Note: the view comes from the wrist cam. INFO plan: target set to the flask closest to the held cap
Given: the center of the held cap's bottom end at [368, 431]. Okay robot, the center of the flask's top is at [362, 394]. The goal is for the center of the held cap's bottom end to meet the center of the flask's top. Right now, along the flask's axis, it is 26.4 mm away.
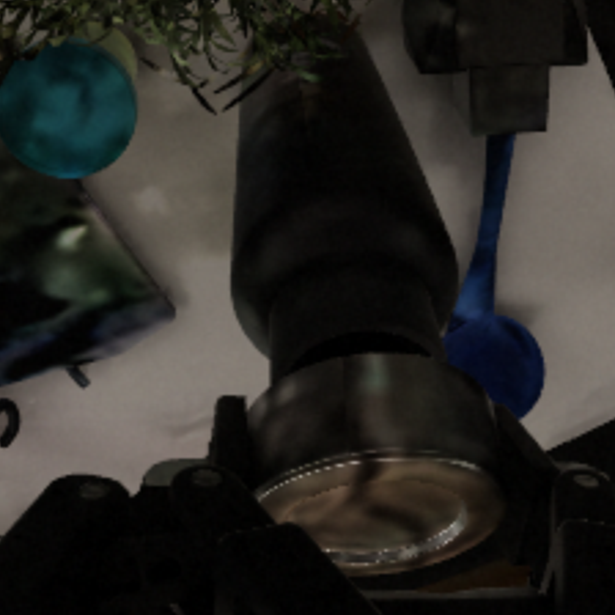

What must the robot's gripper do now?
Swing the held cap's back end 3° right and 9° to the near side, pivoting on its leading end. Move the held cap 14.4 mm to the far side. Then push it straight on.
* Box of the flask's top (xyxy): [270, 322, 452, 454]
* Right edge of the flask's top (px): [453, 379]
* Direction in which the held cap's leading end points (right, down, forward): [0.02, -0.74, 0.67]
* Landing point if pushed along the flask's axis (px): [356, 353]
